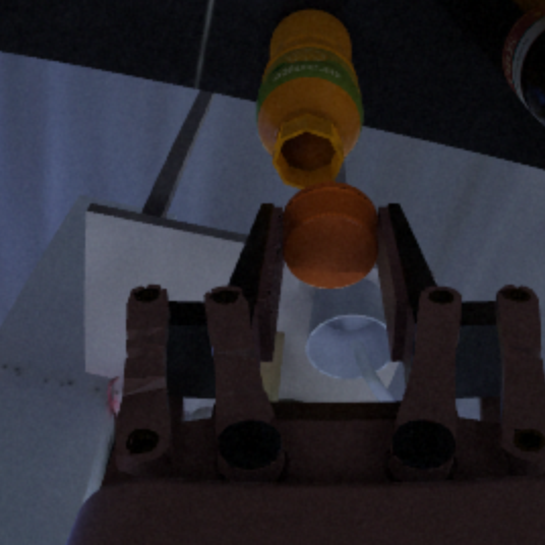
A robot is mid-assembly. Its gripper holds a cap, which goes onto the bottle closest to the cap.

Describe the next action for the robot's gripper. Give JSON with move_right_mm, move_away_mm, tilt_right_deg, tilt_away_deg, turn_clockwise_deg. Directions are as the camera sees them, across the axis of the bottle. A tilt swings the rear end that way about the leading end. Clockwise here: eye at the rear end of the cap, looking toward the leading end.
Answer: {"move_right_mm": -7.5, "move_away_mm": -7.0, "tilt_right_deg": 0, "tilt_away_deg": -3, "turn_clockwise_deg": 0}
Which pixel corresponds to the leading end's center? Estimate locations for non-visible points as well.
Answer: [329, 222]
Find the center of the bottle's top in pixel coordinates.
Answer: [308, 160]
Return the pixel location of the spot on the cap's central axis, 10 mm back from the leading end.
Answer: [330, 240]
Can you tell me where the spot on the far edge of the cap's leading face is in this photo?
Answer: [329, 259]
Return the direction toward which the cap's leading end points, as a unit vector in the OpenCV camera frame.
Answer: [0.00, -0.57, 0.82]
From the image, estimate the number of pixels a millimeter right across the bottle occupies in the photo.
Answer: 2.7
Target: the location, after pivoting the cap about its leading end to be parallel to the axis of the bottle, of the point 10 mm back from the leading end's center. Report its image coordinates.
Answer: [330, 239]
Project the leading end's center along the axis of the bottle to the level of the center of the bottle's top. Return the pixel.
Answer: [328, 177]
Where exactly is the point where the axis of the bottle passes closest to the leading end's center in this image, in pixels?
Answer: [306, 204]
